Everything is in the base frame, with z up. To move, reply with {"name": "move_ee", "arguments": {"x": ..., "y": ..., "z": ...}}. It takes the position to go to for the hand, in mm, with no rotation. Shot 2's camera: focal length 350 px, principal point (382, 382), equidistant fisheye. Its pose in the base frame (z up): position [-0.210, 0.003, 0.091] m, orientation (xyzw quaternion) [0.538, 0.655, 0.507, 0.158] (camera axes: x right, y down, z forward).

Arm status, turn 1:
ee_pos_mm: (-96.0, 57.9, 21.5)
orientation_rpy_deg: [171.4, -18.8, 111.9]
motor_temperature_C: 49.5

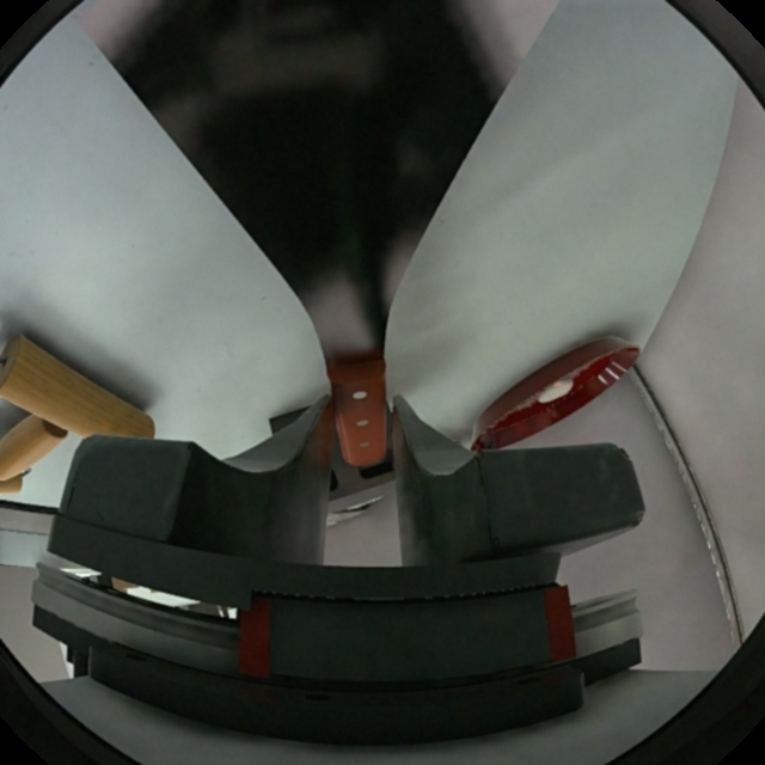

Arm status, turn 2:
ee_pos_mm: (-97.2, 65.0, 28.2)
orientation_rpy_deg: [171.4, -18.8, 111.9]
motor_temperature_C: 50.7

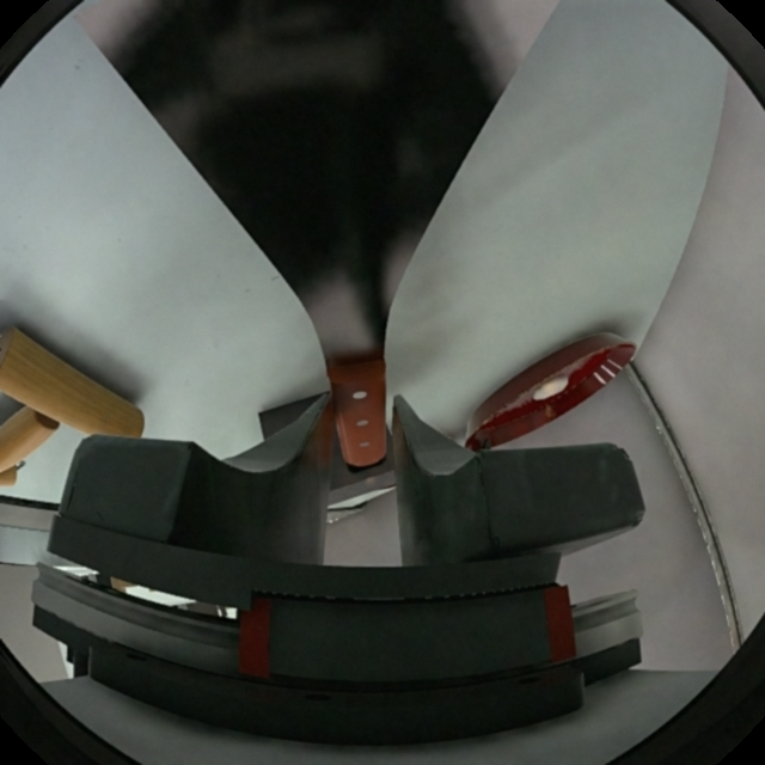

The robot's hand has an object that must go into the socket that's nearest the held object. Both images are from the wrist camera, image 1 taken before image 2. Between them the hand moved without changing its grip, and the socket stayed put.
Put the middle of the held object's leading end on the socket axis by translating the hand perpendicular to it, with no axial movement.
{"name": "move_ee", "arguments": {"x": -97.6, "y": 66.0, "z": 24.7}}
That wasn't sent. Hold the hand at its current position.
{"name": "move_ee", "arguments": {"x": -97.2, "y": 65.0, "z": 28.2}}
